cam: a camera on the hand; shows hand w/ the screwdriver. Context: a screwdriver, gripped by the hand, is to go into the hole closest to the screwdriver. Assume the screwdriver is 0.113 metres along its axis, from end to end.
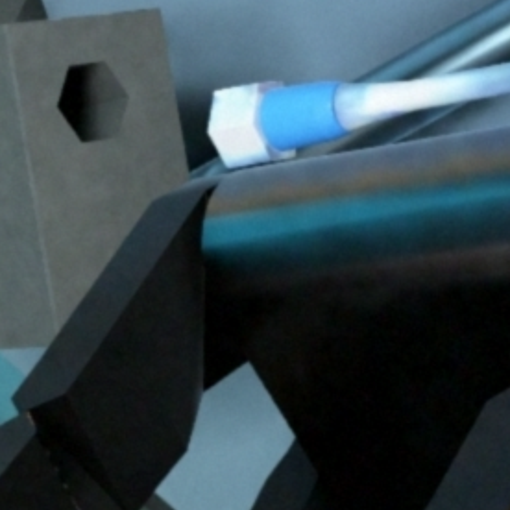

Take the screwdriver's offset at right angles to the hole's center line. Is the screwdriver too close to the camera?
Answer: No.
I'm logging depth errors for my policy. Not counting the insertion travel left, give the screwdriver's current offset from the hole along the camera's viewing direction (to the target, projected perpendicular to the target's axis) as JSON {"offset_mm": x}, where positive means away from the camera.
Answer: {"offset_mm": 2}
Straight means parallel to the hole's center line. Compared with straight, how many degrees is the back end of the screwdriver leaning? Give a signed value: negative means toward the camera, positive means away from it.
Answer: +16°
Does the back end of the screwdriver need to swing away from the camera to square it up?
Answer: No
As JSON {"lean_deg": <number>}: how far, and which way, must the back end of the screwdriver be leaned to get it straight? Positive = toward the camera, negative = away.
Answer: {"lean_deg": 16}
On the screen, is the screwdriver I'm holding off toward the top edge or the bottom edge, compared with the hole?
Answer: bottom
